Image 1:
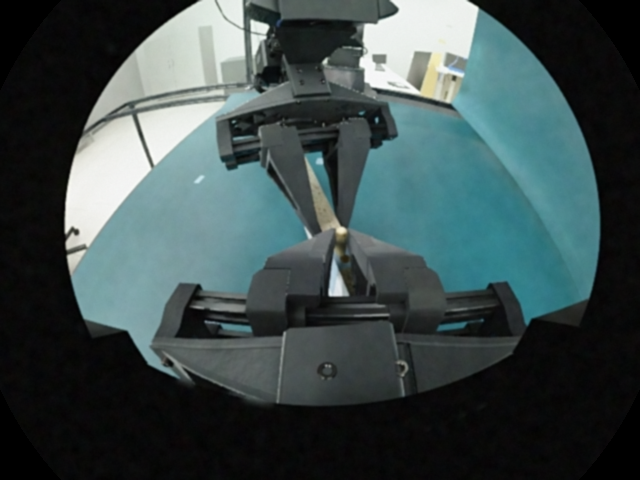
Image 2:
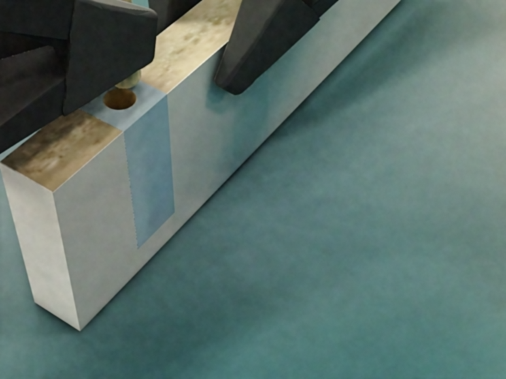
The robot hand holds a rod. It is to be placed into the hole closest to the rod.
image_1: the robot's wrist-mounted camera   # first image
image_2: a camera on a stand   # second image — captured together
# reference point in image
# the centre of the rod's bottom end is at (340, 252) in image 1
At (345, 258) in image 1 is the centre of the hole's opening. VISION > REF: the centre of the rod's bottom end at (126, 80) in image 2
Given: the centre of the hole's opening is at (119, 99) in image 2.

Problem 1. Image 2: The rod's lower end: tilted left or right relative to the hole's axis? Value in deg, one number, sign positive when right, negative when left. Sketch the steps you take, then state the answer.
Lower end at (126, 80)
10 mm back along its center line: (120, 46)
If it were straight, that would be at (123, 47)
The difference has a component of 2.3 px left
At about 4.25 px/mm, that's 2.3 / 4.25 = 0.5 mm
Its tail end leans asin(0.5 / 10) = 3° that way, so its lower end points right
Answer: 3
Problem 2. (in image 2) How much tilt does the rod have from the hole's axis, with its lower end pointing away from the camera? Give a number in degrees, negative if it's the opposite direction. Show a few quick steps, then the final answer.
Lower end at (126, 80)
10 mm back along its center line: (120, 46)
If it were straight, that would be at (123, 47)
The difference has a component of 1.4 px away from the camera
At about 2.57 px/mm, that's 1.4 / 2.57 = 0.5 mm
Its tail end leans asin(0.5 / 10) = 3° that way, so its lower end points toward the camera
Answer: -3
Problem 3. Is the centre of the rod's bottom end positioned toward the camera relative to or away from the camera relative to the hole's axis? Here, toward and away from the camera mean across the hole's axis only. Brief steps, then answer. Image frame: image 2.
Image 2: lower end at (126, 80), hole at (119, 99)
Image 1: lower end at (340, 252), hole at (345, 258)
Let g be the gap along the axis, d the offset away from image 2's camera, and s the offset to the right in image 2
s ≈ 1.9 mm
In image 2 it looks 4.4 mm out along the axis: 0.76 g + 0.65 d = 4.4
In image 1 it looks -4.1 mm across the axis (right is positive): -0.95 d + 0.3 s = -4.1
Solving: g = 1.6 mm, d = 4.9 mm
Answer: away
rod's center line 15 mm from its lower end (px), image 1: (341, 240)
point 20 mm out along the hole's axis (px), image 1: (348, 241)
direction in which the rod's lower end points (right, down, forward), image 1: [0.04, 0.64, 0.77]
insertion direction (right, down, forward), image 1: [-0.04, 0.65, 0.76]
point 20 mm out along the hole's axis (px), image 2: (113, 31)
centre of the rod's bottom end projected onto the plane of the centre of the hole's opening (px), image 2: (126, 85)
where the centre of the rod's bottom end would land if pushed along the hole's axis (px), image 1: (340, 254)
